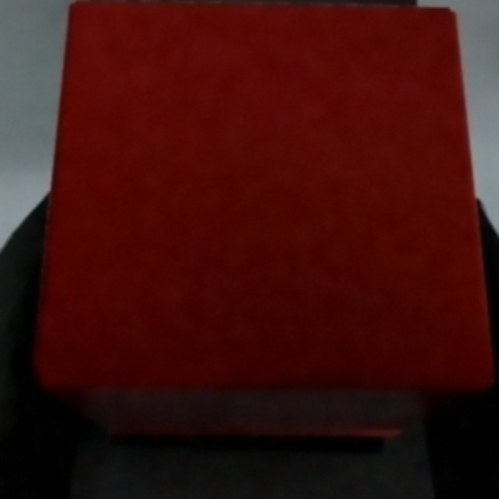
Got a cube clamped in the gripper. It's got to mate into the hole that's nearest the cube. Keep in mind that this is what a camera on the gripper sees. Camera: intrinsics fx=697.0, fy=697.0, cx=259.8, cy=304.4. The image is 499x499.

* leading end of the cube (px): (254, 300)
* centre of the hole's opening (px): (250, 314)
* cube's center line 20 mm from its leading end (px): (256, 261)
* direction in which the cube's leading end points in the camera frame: [-0.03, 0.30, 0.95]
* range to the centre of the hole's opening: 13.6 cm

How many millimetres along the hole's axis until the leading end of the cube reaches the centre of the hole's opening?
Unclear from nearly end-on: roughly 0 to 11 mm. A side view would settle it.
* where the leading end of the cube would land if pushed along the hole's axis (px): (253, 310)

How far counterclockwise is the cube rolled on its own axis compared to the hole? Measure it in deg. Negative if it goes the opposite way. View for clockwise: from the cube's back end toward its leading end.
+1

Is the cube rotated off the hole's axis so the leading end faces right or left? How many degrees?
0°

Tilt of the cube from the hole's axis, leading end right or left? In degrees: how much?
0°

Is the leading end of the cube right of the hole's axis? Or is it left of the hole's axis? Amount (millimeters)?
0.6 mm right

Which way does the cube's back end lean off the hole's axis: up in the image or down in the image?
up

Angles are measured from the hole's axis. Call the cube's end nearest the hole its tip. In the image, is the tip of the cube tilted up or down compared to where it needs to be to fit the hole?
down

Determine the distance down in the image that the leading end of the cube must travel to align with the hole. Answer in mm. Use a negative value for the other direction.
+0.8

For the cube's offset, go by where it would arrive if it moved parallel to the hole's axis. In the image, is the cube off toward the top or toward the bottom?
Top
